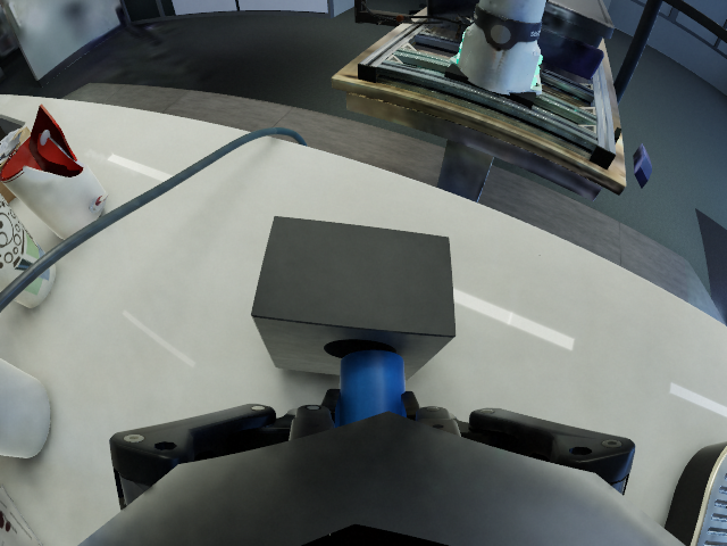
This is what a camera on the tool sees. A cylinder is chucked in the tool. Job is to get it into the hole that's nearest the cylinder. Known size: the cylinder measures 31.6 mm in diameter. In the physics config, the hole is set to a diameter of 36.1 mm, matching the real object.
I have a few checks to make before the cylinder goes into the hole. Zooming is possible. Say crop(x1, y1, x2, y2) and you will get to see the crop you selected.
crop(290, 320, 450, 480)
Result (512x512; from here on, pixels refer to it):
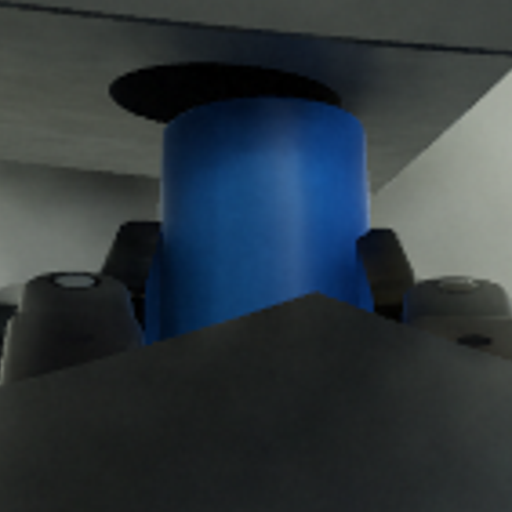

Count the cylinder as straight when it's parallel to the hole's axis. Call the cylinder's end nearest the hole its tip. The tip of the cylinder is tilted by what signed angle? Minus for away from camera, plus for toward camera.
-6°

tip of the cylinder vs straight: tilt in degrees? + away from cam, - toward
+6°

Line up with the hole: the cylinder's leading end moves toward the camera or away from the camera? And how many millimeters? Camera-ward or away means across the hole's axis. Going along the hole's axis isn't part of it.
toward, 1.5 mm

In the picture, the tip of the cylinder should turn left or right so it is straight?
right

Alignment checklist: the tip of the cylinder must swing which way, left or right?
right

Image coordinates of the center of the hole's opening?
[224, 101]

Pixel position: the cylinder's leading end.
[263, 134]

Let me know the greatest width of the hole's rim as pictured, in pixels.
232 px

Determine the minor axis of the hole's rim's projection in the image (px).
69 px

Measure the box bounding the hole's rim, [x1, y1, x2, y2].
[108, 62, 340, 132]

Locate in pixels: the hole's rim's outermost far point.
[224, 132]

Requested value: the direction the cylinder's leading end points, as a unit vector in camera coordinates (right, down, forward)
[0.00, -0.81, 0.59]

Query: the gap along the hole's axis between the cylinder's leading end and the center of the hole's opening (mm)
4.5 mm

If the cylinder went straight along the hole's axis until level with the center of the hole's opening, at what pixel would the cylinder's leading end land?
[264, 106]
